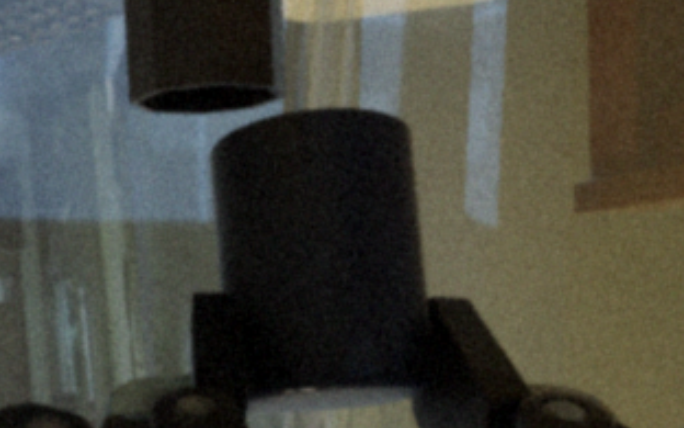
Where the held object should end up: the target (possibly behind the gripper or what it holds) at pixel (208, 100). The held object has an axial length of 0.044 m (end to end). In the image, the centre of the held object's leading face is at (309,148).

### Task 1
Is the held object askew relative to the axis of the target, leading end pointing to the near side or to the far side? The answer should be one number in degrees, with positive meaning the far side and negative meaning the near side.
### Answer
12.8
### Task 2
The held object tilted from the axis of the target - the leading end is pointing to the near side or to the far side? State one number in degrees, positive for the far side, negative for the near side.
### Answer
12.8
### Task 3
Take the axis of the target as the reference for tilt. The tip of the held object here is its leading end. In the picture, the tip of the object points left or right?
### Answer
left
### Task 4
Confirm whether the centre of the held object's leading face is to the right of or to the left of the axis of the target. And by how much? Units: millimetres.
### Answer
17.5 mm right
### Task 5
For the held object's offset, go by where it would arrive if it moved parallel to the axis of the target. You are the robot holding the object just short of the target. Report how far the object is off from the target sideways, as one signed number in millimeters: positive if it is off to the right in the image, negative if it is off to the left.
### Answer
+17.5 mm
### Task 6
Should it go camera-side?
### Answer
No.
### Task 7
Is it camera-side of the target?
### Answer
Yes.
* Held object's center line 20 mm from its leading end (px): (319,260)
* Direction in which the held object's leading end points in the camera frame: [-0.06, -0.99, 0.16]
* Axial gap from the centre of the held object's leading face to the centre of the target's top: 11.5 mm
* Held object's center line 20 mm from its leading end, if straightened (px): (314,264)
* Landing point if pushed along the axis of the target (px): (306,80)
